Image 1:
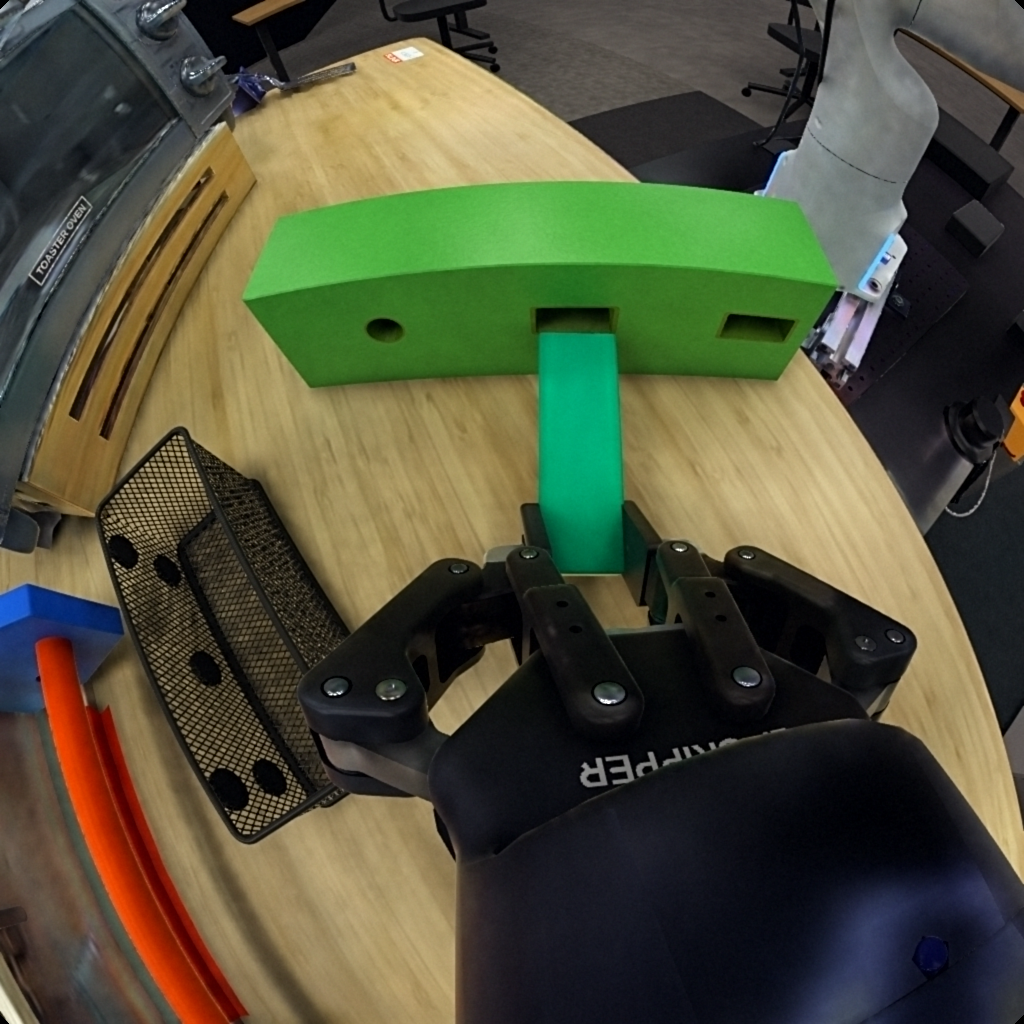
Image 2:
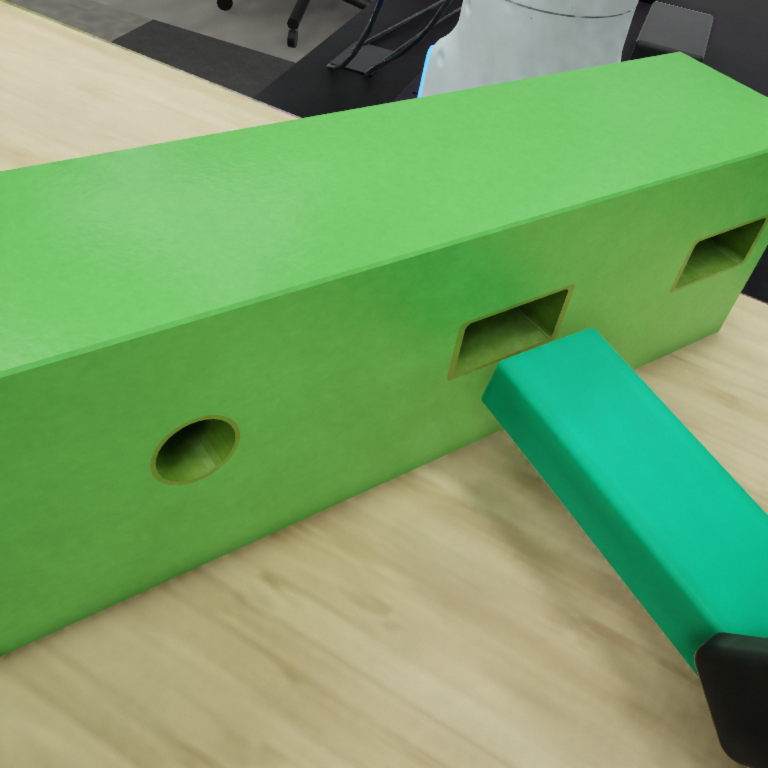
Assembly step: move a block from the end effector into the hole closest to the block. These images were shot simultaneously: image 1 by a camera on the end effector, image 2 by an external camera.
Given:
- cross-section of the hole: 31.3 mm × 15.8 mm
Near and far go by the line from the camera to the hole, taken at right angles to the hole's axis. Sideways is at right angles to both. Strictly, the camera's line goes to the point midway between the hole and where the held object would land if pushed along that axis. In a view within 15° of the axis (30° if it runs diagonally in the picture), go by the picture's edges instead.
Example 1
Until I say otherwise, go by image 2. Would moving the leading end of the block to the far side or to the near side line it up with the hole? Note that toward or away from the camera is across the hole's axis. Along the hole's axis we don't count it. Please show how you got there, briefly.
Image 2: leading end at (536, 361), hole at (511, 331)
Image 1: leading end at (576, 340), hole at (574, 320)
Let g be the gap along the axis, d the offset away from image 2's camera, and s the offset downward in image 2
s ≈ 1.1 mm
In image 2 it looks 8.7 mm out along the axis: 0.87 g + 0.49 d = 8.7
In image 1 it looks 0.2 mm across the axis (right is positive): 0.65 d - 0.76 s = 0.2
Solving: g = 9.1 mm, d = 1.6 mm
So: near side
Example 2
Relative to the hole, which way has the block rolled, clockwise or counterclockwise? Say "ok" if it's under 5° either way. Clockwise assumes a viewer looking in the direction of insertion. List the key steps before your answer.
Across its leading end, its midline runs from (487, 380) to (581, 344)
Matched to the hole, that would run from (486, 381) to (582, 343)
So it's rolled about 1° clockwise
So: ok
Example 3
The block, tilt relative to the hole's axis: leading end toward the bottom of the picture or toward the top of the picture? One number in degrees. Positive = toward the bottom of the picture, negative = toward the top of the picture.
-6
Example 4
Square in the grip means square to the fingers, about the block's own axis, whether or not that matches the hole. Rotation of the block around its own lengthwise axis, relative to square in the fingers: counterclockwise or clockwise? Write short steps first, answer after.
Across its leading end, its midline runs from (487, 380) to (581, 344)
Square in the fingers, that would run from (489, 375) to (578, 348)
So it's rolled about 6° counterclockwise
So: counterclockwise
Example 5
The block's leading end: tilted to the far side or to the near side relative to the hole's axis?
near side
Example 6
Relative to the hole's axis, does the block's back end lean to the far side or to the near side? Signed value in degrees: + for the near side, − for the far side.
-5
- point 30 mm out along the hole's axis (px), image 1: (578, 382)
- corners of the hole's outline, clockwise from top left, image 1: (534, 308), (615, 307), (611, 332), (536, 333)
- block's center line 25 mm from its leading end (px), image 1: (578, 398)
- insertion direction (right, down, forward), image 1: [0.02, -0.95, 0.31]
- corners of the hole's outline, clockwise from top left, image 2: (466, 324), (569, 287), (551, 338), (452, 376)
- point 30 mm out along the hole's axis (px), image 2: (601, 416)
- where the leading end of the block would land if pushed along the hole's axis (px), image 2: (511, 337)
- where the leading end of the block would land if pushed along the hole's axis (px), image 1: (575, 323)
